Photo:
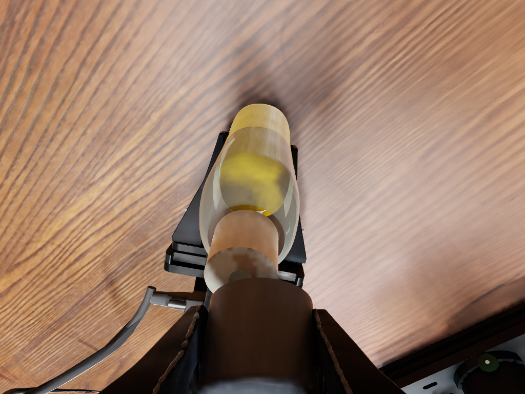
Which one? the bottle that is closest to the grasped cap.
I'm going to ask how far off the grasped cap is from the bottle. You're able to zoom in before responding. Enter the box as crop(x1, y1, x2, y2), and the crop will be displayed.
crop(150, 184, 360, 394)
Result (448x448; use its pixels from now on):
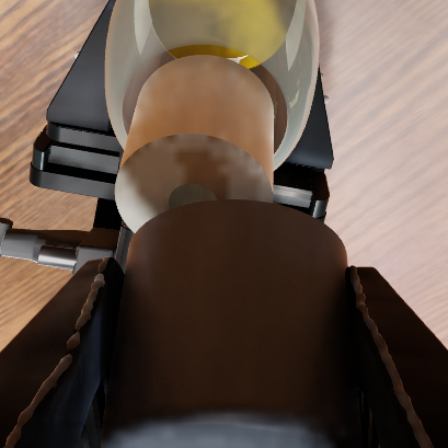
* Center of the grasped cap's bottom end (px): (237, 261)
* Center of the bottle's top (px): (193, 202)
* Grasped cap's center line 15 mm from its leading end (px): (233, 368)
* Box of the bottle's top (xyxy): [114, 138, 272, 260]
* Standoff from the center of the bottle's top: 12 mm
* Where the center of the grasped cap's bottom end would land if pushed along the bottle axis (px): (240, 205)
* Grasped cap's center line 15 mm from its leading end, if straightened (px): (233, 351)
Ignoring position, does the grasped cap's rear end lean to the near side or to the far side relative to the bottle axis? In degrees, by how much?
Far side, 15.0°
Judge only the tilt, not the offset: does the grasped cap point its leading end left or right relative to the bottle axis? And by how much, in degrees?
Left, 1.6°
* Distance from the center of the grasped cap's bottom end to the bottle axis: 8 mm
